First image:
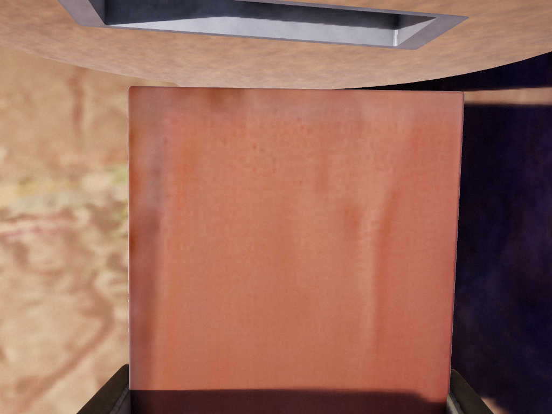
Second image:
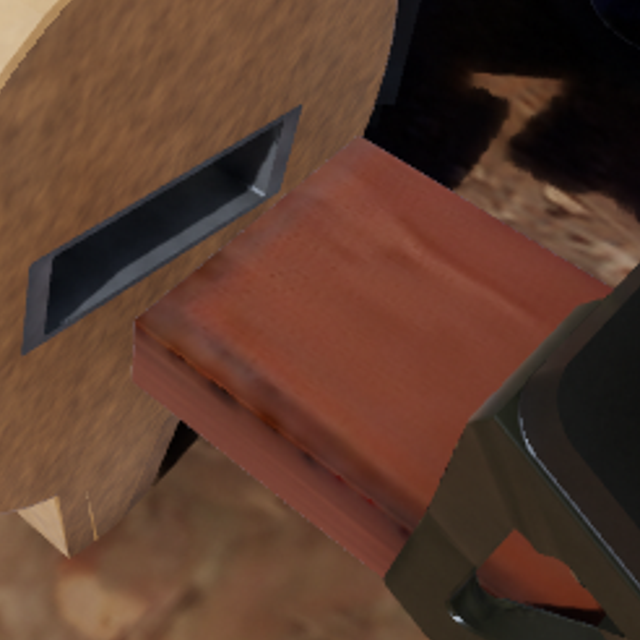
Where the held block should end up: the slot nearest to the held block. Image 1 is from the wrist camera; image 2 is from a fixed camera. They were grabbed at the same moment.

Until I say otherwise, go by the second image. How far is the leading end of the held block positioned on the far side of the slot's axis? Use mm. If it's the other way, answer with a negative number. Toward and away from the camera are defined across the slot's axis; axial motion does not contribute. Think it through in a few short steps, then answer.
The second image: leading end at (246, 254), slot at (169, 223)
The first image: leading end at (294, 96), slot at (263, 21)
Let g be the gap along the axis, d the offset away from the second image's camera, and s the offset downward in the second image
s ≈ -3.4 mm
In the second image it looks 14.9 mm out along the axis: 0.9 g + 0.44 d = 14.9
In the first image it looks 6.6 mm across the axis (right is positive): 0.63 d - 0.78 s = 6.6
Solving: g = 13.5 mm, d = 6.3 mm
So: 6.3

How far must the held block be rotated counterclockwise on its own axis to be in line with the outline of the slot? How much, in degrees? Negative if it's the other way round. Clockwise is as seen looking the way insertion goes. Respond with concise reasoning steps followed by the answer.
Across its leading end, its midline runs from (130, 351) to (351, 166)
Matched to the slot, that would run from (133, 331) to (345, 187)
So it's rolled about 10° counterclockwise
So: -10

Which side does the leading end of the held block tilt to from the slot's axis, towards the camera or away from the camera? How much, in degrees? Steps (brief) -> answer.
Leading end at (246, 254)
30 mm back along its center line: (379, 345)
If it were straight, that would be at (379, 344)
The difference has a component of 0.6 px away from the camera
At about 1.59 px/mm, that's 0.6 / 1.59 = 0.4 mm
Its tail end leans asin(0.4 / 30) = 1° that way, so its leading end points towards the camera
So: Towards, 1°

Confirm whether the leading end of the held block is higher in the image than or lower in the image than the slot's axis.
Higher

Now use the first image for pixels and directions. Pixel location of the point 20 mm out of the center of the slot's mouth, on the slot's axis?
(261, 125)

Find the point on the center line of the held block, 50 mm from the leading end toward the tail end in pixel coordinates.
(288, 337)

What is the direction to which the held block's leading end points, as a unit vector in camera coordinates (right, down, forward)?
[0.02, -1.00, -0.07]

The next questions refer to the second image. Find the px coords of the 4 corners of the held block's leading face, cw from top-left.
(131, 319), (358, 132), (344, 199), (130, 381)

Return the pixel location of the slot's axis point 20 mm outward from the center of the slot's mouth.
(252, 281)

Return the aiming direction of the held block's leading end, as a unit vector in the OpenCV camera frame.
[-0.70, -0.56, 0.43]

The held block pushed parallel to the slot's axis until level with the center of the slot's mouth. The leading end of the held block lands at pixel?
(191, 216)

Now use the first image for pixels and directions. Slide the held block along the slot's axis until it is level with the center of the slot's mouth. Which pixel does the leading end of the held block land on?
(296, 27)
